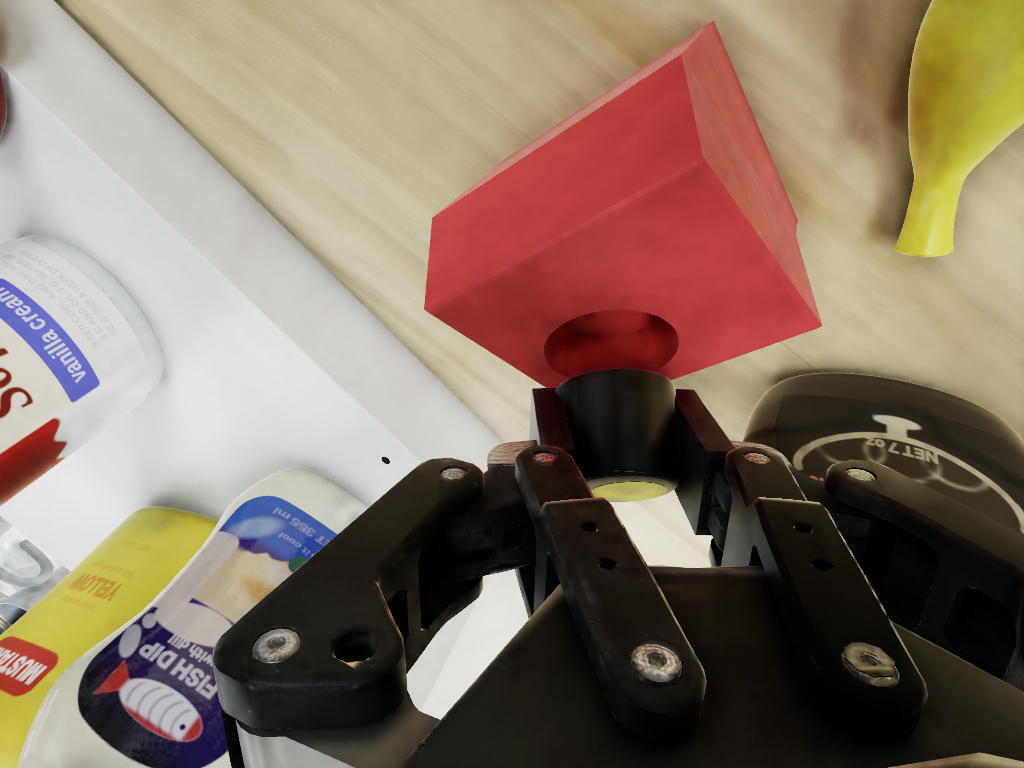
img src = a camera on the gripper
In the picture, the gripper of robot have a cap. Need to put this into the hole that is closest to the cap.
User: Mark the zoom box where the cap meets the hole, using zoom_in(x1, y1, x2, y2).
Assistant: zoom_in(480, 240, 800, 560)
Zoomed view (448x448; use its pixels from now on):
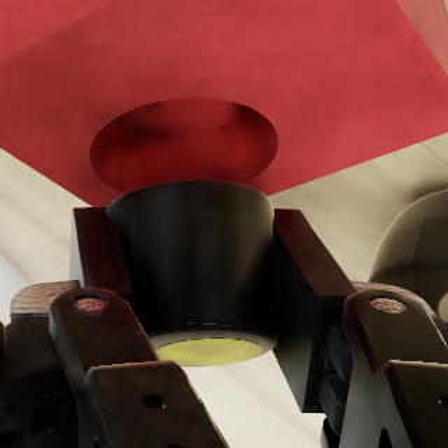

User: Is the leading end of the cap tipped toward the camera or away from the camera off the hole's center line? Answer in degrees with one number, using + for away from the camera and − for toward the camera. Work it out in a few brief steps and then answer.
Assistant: If it were straight, the cap would be seen about 61° from end-on
It's seen about 67° from end-on
Its rear end leans 67 - 61 = 6° away from the camera, so its leading end points toward the camera
So: -6

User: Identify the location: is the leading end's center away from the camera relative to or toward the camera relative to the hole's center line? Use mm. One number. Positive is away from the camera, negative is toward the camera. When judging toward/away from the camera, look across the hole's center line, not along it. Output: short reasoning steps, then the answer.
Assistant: Leading end at [186, 214], hole at [182, 153]
Gap along the axis ≈ 8.2 mm
Pushed straight in, it lands at [183, 178]
Its miss has a component of 24.4 px away from the camera
Scale that way ≈ 2.79 px/mm
Offset = 24.4 / 2.79 = 8.7 mm
So: +8.7

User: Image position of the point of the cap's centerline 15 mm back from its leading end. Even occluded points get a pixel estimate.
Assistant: [192, 290]

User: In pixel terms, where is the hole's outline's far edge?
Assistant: [186, 200]

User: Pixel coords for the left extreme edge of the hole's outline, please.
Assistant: [89, 162]

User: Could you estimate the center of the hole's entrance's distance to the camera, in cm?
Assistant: 16.9 cm

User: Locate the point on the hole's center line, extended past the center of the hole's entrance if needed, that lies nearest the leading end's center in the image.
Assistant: [186, 191]

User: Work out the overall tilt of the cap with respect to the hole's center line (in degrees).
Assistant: 6
